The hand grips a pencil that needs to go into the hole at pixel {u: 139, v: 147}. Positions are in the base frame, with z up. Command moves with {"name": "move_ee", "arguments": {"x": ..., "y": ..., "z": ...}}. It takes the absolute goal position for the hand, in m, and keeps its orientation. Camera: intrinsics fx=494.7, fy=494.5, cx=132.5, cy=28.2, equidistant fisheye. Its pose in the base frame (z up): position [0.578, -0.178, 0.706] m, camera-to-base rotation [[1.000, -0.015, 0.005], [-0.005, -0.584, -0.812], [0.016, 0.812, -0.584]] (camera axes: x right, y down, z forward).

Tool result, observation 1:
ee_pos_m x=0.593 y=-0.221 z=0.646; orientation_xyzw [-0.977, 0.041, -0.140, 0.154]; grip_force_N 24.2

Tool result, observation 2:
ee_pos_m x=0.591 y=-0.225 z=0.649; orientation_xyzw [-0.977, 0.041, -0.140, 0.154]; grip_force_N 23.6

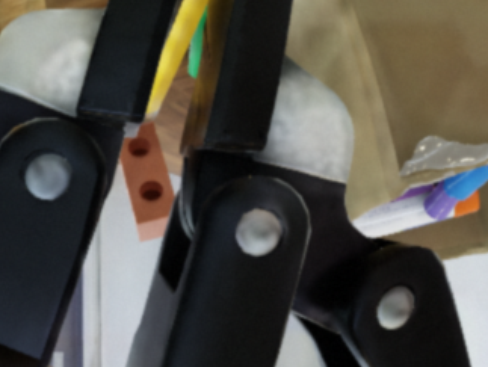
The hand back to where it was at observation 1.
{"name": "move_ee", "arguments": {"x": 0.593, "y": -0.221, "z": 0.646}}
